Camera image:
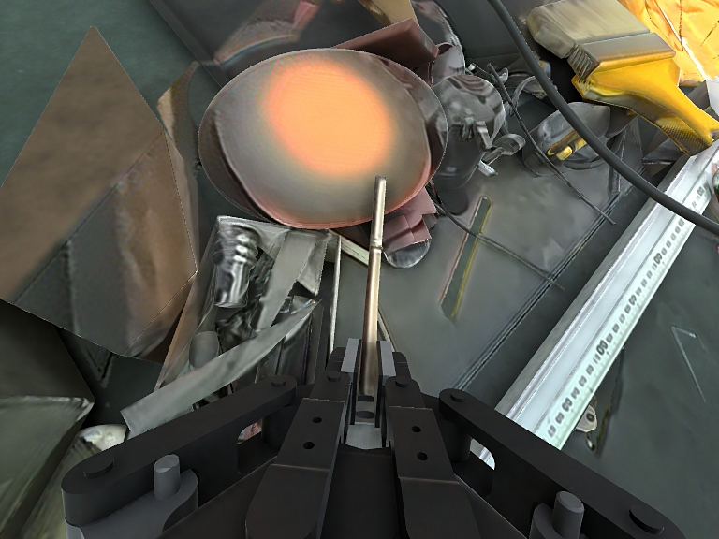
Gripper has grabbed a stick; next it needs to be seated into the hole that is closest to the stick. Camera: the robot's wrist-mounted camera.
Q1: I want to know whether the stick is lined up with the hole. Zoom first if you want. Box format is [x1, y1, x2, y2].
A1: [320, 310, 420, 410]
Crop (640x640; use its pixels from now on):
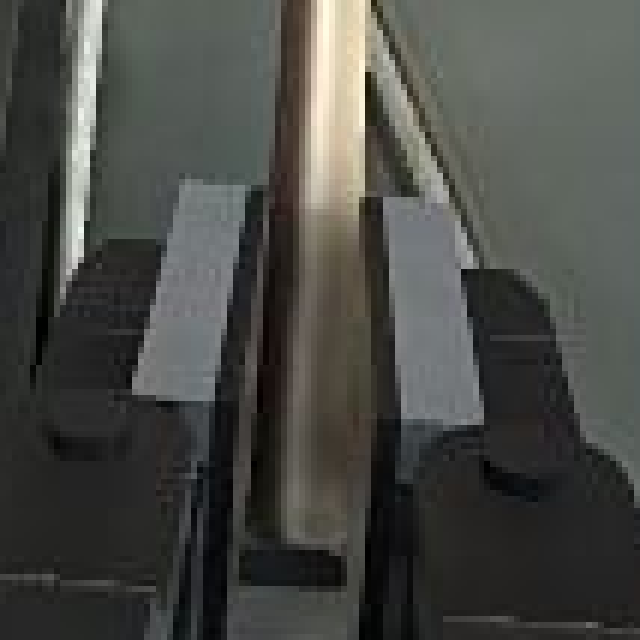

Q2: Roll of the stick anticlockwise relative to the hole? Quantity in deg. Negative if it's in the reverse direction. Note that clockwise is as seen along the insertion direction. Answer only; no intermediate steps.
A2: 2

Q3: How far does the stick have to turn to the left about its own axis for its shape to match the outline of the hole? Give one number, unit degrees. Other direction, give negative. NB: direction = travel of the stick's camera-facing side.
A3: 2

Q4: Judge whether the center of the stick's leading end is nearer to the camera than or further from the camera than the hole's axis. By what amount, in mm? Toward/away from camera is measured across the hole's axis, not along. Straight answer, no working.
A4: 2 mm nearer

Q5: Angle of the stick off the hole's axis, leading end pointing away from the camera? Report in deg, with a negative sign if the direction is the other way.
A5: -4

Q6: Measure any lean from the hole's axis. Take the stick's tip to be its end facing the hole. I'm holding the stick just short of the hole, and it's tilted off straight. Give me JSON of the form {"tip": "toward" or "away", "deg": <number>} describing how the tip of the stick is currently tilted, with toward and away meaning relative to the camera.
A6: {"tip": "toward", "deg": 4}

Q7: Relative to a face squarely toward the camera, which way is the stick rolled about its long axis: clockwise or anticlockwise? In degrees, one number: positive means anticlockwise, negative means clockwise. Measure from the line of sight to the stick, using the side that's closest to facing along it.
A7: 7

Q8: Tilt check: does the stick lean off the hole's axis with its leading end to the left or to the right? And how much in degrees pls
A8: 0°
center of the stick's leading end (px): (297, 541)
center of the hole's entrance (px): (273, 567)
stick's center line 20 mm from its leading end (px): (314, 273)
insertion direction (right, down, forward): [-0.07, 0.99, -0.10]
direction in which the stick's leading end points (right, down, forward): [-0.07, 0.98, -0.17]
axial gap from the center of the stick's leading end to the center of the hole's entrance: 3 mm
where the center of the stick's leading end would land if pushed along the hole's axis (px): (294, 577)
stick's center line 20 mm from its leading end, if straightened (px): (313, 275)
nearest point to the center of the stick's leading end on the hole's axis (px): (276, 532)
